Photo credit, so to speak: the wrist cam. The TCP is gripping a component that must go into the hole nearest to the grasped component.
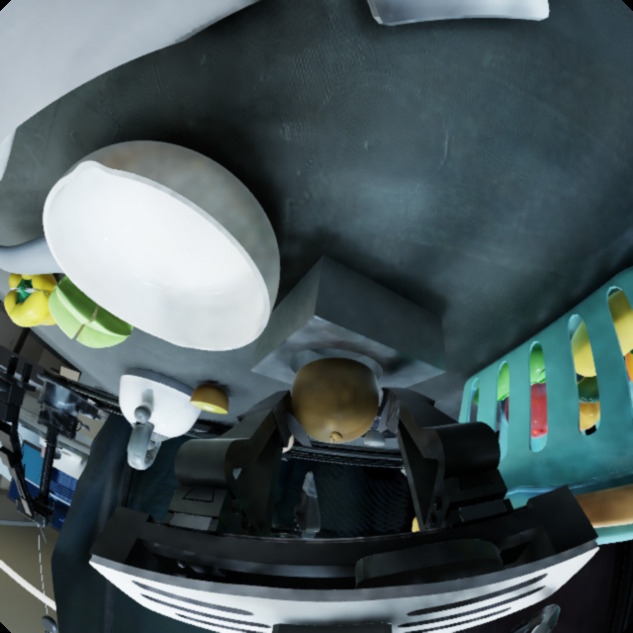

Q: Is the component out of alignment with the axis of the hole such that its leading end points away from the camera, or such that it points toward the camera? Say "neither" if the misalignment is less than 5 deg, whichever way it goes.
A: Away
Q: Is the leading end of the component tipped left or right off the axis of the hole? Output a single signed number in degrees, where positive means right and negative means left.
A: -7
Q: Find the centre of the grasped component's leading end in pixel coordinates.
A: [334, 384]
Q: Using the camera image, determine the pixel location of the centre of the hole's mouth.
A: [334, 370]
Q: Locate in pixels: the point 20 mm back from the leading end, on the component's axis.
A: [335, 415]
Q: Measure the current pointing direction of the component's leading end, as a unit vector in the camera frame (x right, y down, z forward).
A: [0.00, -0.64, 0.77]
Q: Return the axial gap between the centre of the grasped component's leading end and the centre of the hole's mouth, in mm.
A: 7.1
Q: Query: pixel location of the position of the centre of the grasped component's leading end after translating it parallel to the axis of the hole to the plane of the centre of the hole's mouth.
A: [335, 372]
